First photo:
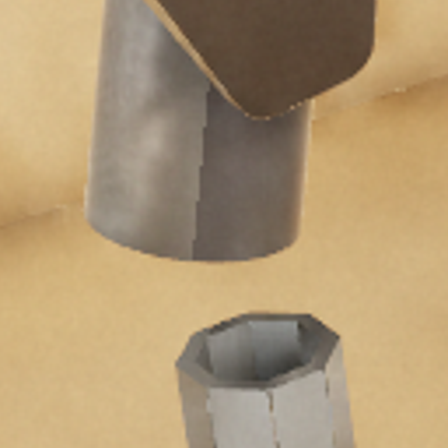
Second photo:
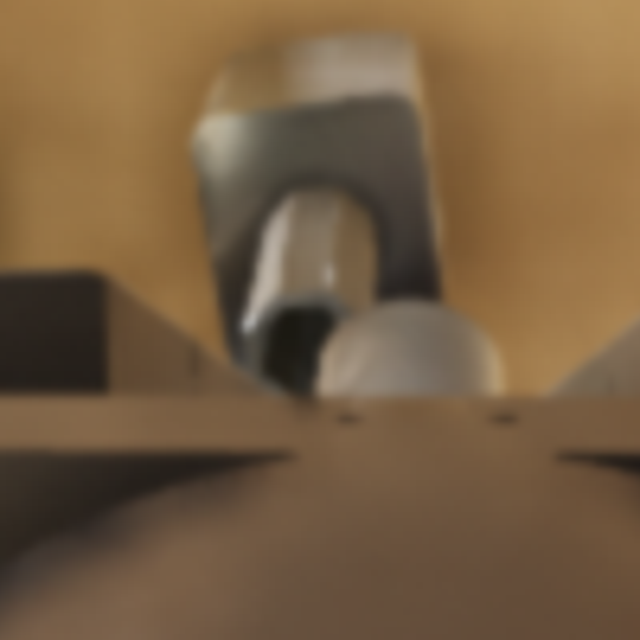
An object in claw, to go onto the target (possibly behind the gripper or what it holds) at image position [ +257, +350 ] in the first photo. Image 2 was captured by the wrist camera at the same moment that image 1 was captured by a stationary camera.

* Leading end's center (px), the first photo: (192, 219)
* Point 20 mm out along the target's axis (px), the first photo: (224, 117)
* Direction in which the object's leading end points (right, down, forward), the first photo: [-0.09, 0.91, 0.41]
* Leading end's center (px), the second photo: (410, 377)
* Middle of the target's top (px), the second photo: (307, 350)
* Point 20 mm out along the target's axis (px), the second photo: (298, 425)
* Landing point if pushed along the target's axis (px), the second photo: (409, 351)
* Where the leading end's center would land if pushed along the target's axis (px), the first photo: (204, 301)
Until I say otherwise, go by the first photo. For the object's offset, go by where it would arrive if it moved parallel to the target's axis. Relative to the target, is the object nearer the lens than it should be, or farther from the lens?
Farther
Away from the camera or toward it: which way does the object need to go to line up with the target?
toward
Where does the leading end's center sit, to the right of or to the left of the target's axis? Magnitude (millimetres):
Left, 3.6 mm
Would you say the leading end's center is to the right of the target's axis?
No
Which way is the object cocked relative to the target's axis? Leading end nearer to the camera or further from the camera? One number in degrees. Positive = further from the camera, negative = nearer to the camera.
-4
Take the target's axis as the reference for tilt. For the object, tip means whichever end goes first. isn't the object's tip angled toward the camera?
yes
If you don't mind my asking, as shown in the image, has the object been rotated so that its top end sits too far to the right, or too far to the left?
Its top end sits 13° too far to the right.
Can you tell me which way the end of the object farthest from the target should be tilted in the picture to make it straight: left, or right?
Left
